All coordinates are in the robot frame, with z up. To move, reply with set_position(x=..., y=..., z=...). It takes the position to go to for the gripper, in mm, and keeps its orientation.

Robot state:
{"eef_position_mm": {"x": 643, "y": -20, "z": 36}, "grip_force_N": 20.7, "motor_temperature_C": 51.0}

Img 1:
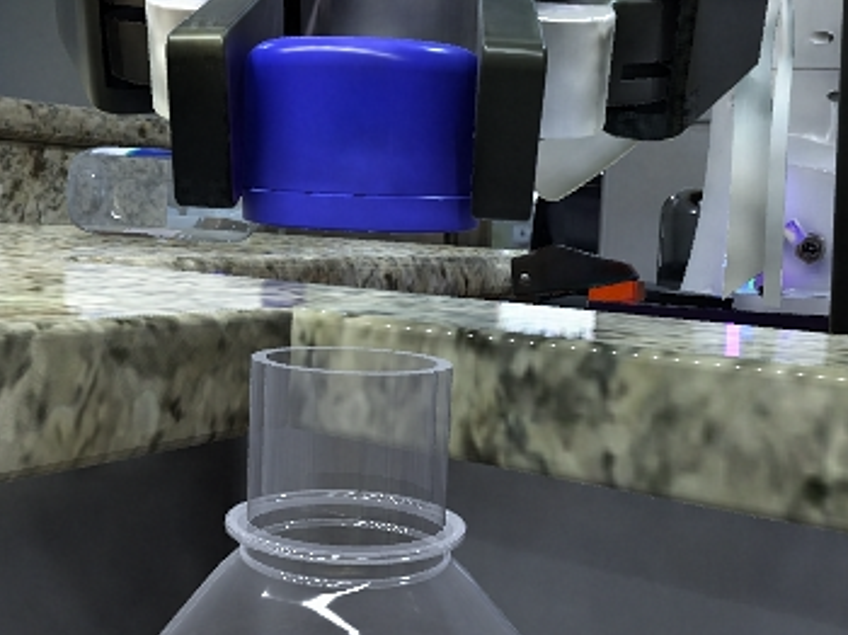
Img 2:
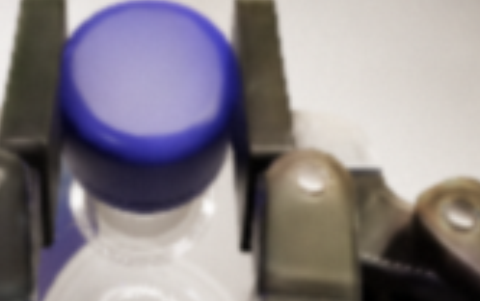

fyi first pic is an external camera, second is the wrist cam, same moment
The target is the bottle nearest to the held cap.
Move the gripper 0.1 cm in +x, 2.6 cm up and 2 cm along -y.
set_position(x=644, y=-40, z=62)
